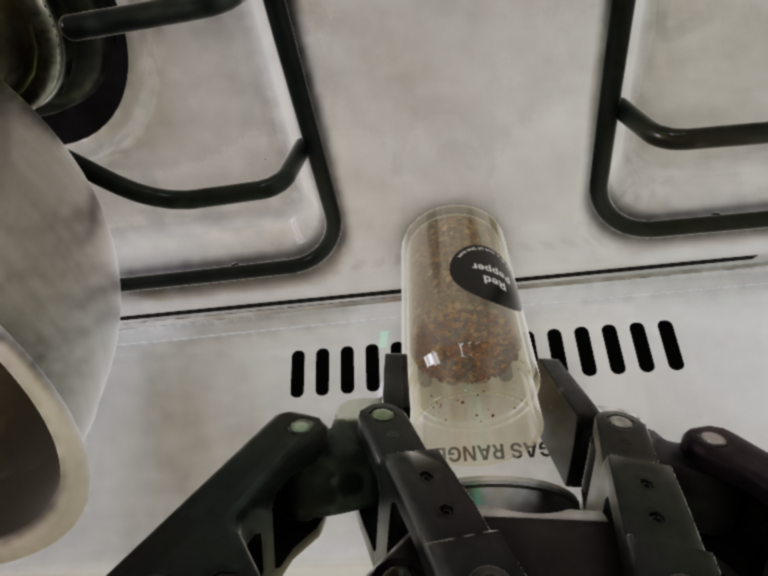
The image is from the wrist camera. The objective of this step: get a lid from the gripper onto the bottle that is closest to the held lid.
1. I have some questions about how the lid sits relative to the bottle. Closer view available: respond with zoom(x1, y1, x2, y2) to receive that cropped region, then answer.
zoom(360, 256, 680, 576)
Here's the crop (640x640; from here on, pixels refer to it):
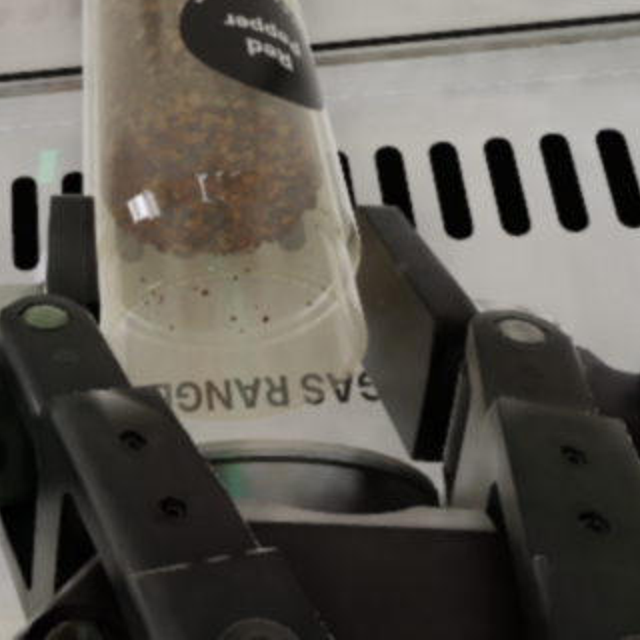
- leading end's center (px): (252, 503)
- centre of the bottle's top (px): (231, 351)
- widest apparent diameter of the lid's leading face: 363 px
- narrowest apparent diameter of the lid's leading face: 118 px
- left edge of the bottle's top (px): (98, 362)
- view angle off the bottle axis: 56.4°
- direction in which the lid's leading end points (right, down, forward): [0.03, -0.76, 0.65]

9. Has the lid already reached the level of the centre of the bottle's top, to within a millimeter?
no
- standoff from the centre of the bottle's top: 22.9 mm
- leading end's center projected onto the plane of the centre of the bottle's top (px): (233, 351)

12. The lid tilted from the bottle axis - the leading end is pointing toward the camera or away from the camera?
toward

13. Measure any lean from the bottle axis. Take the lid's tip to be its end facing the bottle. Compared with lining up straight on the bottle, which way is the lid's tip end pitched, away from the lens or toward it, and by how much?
Toward the lens, 8.7°

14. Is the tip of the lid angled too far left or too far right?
Too far right

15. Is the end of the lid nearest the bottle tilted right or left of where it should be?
right
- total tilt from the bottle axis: 8.9°
